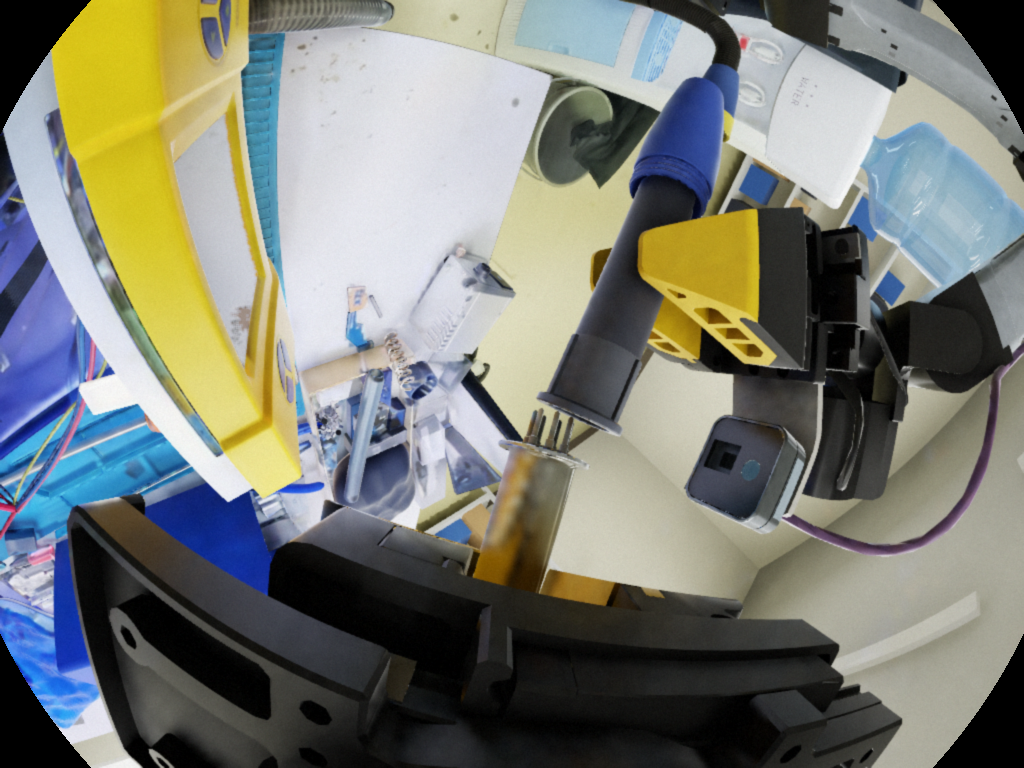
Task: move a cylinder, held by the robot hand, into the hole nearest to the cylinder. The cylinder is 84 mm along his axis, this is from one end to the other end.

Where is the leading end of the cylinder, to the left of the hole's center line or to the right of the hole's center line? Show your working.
Leading end at (555, 415), hole at (578, 417)
Gap along the axis ≈ 2.4 mm
Pushed straight in, it lands at (558, 408)
Its miss has a component of 22.1 px to the left
Scale that way ≈ 3.14 px/mm
Offset = 22.1 / 3.14 = 7.0 mm
So: left

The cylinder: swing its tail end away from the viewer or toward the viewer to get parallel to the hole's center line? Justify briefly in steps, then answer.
If it were straight, the cylinder would be seen about 88° from end-on
It's seen about 78° from end-on
Its tail end leans 88 - 78 = 10° toward the viewer, so its leading end points away from the viewer
So: away

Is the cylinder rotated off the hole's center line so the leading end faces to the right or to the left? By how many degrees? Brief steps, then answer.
Leading end at (555, 415)
50 mm back along its center line: (509, 570)
If it were straight, that would be at (487, 553)
The difference has a component of 26.9 px to the right
At about 3.2 px/mm, that's 26.9 / 3.2 = 8.4 mm
Its tail end leans asin(8.4 / 50) = 10° that way, so its leading end points to the left
So: 10° left
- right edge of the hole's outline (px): (607, 431)
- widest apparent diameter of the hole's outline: 65 px
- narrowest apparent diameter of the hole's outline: 4 px
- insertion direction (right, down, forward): [0.42, -0.90, 0.06]
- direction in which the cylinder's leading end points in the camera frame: [0.28, -0.93, 0.25]
